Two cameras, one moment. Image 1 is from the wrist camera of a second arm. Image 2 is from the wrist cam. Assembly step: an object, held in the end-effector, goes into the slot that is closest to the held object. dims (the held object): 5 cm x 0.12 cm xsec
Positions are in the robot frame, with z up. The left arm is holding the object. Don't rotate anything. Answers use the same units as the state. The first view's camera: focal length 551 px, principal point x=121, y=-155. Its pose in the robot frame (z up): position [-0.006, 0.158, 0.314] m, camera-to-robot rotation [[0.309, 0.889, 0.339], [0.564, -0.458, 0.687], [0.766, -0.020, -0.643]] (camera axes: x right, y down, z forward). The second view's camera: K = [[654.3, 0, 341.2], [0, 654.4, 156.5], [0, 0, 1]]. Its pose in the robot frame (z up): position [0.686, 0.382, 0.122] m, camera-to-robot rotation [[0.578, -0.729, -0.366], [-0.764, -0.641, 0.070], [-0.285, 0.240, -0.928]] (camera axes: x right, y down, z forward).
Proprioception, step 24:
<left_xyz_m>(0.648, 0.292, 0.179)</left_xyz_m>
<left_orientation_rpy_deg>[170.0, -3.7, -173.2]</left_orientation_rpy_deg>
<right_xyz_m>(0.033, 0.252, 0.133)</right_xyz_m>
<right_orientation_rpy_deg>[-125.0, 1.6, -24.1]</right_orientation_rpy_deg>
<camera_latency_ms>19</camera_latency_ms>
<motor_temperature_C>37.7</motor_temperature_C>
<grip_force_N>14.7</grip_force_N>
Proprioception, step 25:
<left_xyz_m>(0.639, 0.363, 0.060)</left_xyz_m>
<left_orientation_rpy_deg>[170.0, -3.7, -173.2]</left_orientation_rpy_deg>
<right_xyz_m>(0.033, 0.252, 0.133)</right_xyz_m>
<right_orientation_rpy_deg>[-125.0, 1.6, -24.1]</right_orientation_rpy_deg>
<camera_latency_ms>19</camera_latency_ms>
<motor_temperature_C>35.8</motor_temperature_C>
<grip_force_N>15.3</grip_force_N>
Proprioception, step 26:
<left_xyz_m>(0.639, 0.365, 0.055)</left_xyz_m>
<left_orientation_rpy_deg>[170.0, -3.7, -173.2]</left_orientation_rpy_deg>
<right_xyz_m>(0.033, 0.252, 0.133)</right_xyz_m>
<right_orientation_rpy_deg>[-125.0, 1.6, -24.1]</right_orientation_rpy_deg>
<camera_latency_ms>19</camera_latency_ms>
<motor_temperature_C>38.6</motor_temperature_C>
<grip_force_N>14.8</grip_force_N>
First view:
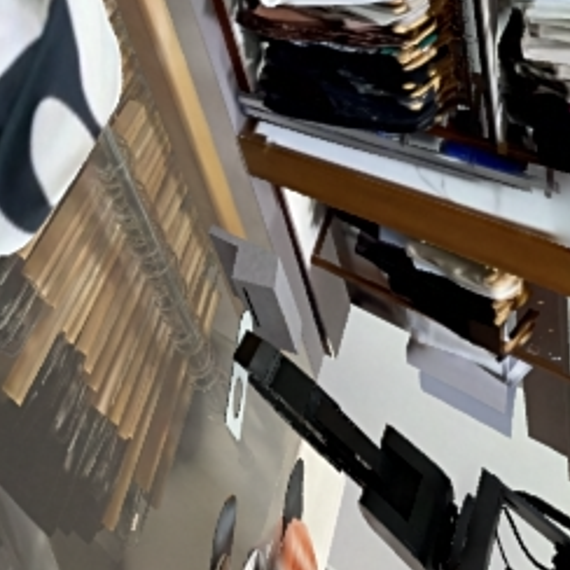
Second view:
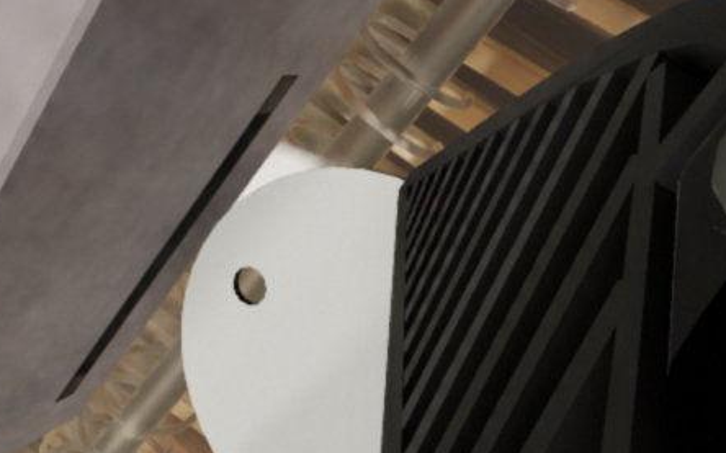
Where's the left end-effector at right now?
(0.639, 0.365, 0.055)
